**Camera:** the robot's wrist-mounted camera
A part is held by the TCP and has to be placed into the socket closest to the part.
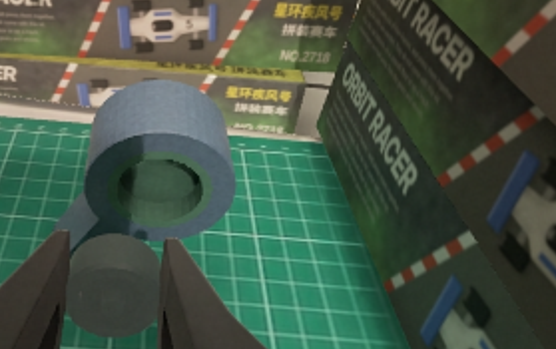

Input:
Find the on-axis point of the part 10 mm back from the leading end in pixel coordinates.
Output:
(112, 300)
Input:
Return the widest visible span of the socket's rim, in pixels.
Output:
86 px
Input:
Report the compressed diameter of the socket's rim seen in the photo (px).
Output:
62 px
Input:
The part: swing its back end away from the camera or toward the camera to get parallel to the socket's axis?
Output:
Away
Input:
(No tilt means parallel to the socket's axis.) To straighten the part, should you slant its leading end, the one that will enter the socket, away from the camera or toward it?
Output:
toward
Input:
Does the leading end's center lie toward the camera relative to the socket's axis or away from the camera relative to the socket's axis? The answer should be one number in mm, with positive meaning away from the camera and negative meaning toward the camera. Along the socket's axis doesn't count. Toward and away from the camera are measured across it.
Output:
-3.3
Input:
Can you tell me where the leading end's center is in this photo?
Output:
(115, 269)
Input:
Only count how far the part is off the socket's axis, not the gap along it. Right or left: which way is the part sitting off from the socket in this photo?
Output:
left
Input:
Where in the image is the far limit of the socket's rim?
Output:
(157, 221)
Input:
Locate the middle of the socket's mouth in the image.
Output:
(159, 191)
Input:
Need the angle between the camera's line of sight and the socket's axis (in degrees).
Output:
44°
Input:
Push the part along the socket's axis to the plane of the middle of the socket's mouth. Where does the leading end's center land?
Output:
(121, 181)
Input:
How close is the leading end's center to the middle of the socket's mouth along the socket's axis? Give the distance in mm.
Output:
29.0 mm
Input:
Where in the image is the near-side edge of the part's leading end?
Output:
(115, 231)
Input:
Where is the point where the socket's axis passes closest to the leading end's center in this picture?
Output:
(161, 279)
